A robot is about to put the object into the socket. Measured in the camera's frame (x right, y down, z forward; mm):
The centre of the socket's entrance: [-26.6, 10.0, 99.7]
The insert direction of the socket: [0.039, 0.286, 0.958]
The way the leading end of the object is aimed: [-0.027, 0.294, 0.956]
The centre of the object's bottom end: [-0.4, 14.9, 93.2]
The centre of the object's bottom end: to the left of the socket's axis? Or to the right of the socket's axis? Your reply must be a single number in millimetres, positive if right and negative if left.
26.4

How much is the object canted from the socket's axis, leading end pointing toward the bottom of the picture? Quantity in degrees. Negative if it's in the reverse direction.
0

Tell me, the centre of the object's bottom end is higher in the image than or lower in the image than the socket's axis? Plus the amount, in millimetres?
lower, 6.5 mm

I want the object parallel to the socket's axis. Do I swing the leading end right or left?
right
